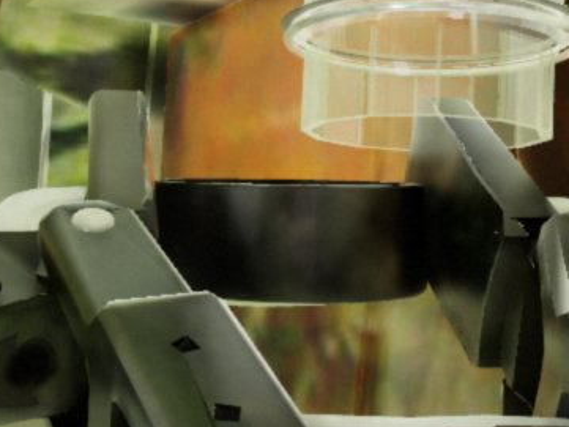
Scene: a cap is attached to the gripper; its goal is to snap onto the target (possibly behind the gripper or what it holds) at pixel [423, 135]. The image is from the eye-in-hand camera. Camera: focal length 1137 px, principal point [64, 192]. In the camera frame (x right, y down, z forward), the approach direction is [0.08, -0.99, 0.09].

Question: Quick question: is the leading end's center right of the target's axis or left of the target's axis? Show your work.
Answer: Leading end at [282, 179], target at [423, 135]
Gap along the axis ≈ 7.3 mm
Pushed straight on, it lands at [285, 129]
Its miss has a component of 137.2 px left
Scale that way ≈ 7.34 px/mm
Offset = 137.2 / 7.34 = 18.7 mm
Final answer: left

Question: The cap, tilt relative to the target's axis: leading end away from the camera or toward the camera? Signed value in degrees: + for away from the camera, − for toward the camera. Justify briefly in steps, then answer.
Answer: If it were straight, the cap would be seen about 83° from end-on
It's seen about 92° from end-on
Its rear end leans 92 - 83 = 9° away from the camera, so its leading end points toward the camera
Final answer: -9

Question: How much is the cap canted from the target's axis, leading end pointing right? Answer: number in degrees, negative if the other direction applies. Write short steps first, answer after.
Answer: Leading end at [282, 179]
10 mm back along its center line: [282, 250]
If it were straight, that would be at [277, 250]
The difference has a component of 3.4 px right
At about 7.19 px/mm, that's 3.4 / 7.19 = 0.5 mm
Its rear end leans asin(0.5 / 10) = 3° that way, so its leading end points left
Final answer: -3

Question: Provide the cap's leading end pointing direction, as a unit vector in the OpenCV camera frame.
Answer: [0.00, -1.00, -0.04]
